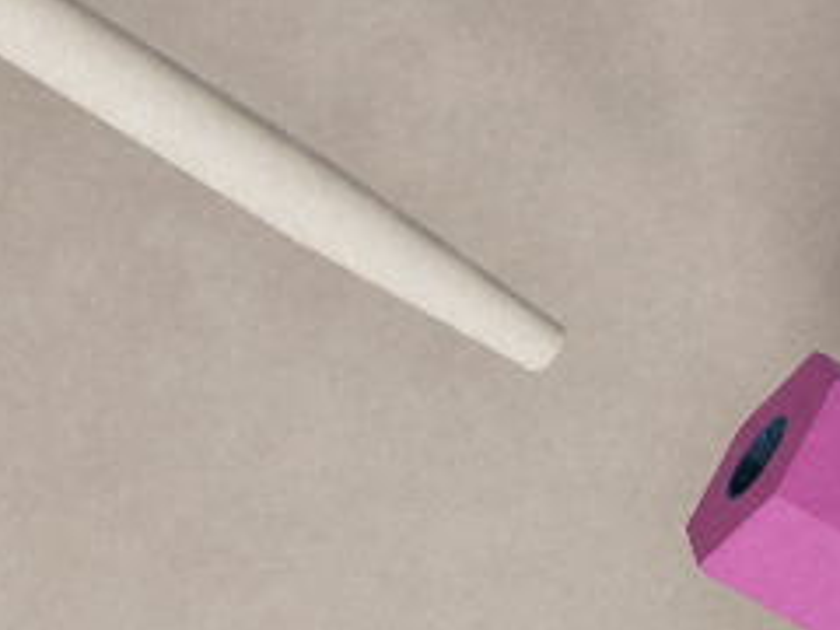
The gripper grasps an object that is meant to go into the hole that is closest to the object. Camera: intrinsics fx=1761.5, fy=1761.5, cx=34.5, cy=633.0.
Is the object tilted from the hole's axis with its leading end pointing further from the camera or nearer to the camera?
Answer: Further
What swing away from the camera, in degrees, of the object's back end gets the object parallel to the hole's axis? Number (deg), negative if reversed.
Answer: 16.8
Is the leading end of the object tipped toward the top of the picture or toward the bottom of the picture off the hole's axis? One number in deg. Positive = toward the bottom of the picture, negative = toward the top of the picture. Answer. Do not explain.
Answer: 2.7
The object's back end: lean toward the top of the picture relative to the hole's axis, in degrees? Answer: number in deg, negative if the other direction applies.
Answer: 2.7
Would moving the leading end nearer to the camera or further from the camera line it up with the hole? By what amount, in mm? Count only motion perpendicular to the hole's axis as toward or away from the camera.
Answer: 2 mm further
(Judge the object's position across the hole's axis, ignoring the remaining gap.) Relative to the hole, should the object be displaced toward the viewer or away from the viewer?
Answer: Away from the viewer
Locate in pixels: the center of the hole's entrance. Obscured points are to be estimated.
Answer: (756, 458)
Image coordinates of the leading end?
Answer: (552, 351)
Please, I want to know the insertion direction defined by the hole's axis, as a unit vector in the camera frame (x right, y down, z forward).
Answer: [0.87, 0.50, -0.03]
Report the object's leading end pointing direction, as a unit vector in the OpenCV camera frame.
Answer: [0.85, 0.45, 0.26]
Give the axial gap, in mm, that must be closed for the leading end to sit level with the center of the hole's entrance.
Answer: 14 mm
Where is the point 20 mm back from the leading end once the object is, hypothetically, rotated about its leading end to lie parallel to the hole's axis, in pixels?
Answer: (270, 193)
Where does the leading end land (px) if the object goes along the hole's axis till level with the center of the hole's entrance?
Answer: (758, 466)
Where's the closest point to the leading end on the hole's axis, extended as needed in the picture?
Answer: (552, 344)
